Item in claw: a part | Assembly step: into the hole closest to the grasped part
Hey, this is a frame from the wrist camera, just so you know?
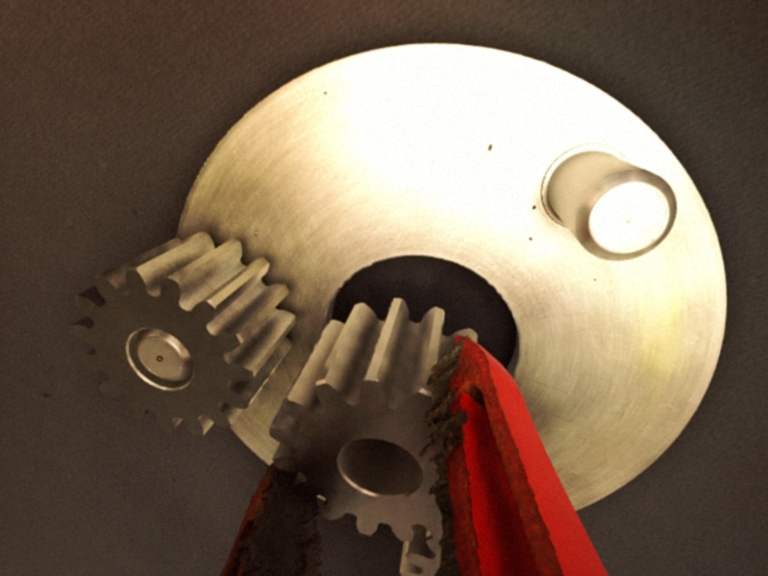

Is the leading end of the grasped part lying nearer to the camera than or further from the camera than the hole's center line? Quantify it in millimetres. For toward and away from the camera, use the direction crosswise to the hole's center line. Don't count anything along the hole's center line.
0 mm
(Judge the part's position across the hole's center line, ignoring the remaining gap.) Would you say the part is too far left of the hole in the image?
Yes
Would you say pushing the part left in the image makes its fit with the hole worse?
Yes
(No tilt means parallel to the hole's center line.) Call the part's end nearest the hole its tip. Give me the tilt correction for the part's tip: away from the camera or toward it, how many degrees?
Away from the camera, 5°
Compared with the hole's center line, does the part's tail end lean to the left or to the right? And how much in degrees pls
0°
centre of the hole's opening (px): (417, 348)
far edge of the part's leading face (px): (389, 439)
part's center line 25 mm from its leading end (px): (379, 469)
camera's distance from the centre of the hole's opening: 11.0 cm
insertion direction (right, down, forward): [0.18, -0.40, 0.90]
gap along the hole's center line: 13 mm
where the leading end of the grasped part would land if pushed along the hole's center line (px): (409, 346)
